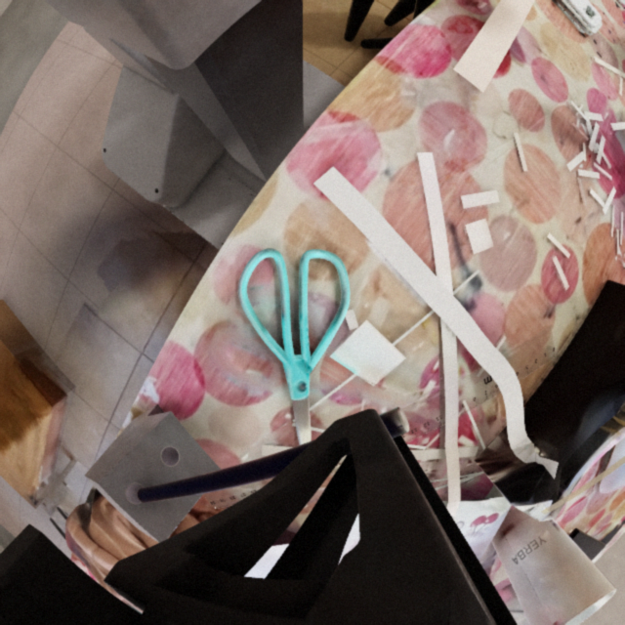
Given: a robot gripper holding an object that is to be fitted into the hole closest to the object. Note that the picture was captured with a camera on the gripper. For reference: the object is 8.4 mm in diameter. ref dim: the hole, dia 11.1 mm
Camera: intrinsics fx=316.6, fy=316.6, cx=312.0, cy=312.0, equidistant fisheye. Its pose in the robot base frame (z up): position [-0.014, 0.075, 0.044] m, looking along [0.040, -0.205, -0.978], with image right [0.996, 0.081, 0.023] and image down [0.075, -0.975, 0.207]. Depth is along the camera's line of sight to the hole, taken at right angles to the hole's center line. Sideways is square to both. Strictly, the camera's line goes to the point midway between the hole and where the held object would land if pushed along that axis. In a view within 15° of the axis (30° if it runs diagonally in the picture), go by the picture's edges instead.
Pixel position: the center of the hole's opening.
(135, 493)
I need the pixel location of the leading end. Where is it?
(143, 495)
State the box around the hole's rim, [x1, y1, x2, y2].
[126, 483, 145, 503]
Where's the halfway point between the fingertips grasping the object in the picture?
(366, 427)
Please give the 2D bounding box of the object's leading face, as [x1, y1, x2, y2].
[136, 487, 150, 503]
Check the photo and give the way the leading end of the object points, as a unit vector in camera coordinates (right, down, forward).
[-0.84, 0.46, 0.30]
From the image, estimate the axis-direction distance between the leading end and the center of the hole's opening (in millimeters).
4 mm
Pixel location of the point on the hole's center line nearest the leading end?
(138, 494)
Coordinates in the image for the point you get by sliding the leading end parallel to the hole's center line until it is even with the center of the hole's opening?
(140, 494)
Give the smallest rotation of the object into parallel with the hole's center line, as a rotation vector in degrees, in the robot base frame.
[11, -14, -1]
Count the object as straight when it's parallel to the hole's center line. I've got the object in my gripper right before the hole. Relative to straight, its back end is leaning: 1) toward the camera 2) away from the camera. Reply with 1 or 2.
2
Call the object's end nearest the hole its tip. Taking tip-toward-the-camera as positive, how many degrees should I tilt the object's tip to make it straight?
-6.8 degrees
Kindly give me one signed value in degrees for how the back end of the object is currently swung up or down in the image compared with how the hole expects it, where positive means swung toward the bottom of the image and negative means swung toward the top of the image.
-16.4°
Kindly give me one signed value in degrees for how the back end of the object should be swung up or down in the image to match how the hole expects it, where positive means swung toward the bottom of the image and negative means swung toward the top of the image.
+16.4°
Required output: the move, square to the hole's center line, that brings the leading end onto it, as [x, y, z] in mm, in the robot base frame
[-2.1, 1.4, 1.6]
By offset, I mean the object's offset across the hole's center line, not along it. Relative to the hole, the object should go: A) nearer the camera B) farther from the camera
A
